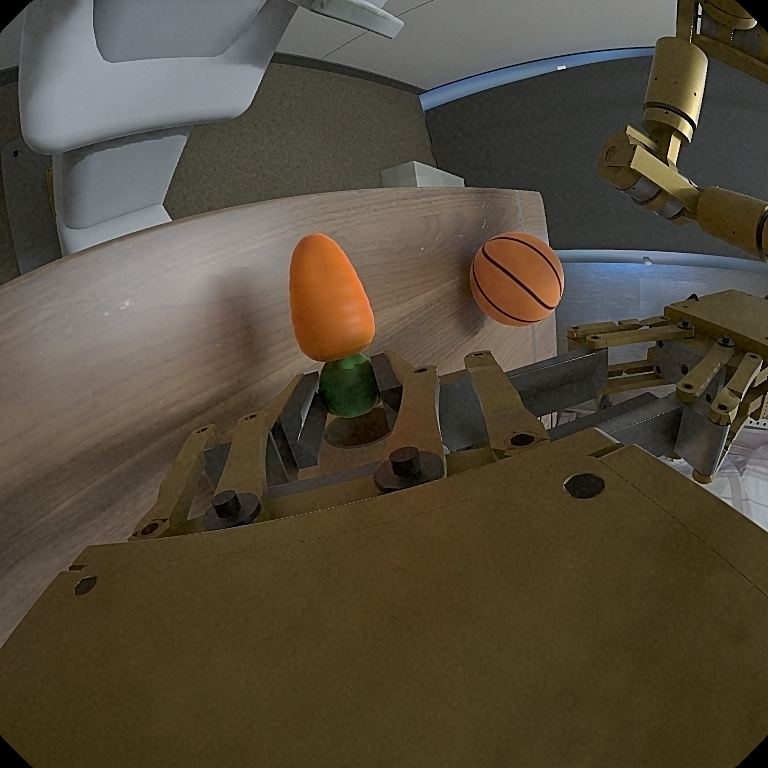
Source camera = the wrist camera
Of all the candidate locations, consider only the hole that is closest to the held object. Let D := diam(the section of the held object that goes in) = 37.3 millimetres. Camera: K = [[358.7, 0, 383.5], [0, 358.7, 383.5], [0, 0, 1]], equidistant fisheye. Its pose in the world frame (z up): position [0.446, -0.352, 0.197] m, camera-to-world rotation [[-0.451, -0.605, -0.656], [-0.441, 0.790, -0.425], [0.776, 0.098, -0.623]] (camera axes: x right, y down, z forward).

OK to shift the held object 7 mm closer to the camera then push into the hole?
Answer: Not yet. That move goes the wrong way. Swing the held object's tail end 13° closer to the camera, pivoting on its leading end. Move the held object 7 mm farther from the camera. Then slide it straight in.
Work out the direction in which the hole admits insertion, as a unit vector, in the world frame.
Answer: [-0.90, 0.44, 0.00]
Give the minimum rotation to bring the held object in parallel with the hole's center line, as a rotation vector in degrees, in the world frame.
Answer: [-4, -9, 9]
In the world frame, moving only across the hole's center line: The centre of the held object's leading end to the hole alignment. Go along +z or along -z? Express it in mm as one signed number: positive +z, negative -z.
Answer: -5
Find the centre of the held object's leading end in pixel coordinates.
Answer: (358, 414)
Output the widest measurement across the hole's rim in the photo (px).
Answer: 71 px
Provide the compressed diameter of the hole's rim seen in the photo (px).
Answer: 35 px
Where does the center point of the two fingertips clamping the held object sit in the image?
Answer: (349, 382)
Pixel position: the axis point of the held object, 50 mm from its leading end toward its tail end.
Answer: (332, 319)
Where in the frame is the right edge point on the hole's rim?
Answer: (396, 415)
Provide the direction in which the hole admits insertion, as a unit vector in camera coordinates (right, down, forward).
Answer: [0.21, 0.89, 0.40]
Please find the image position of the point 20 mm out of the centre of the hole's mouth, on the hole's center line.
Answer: (352, 392)
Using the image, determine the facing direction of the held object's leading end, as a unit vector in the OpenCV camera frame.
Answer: [0.24, 0.95, 0.18]
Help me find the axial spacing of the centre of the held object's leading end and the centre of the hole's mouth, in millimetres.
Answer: 11 mm
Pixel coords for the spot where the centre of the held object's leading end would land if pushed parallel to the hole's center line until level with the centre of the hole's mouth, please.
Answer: (363, 431)
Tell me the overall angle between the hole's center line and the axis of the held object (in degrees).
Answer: 13°
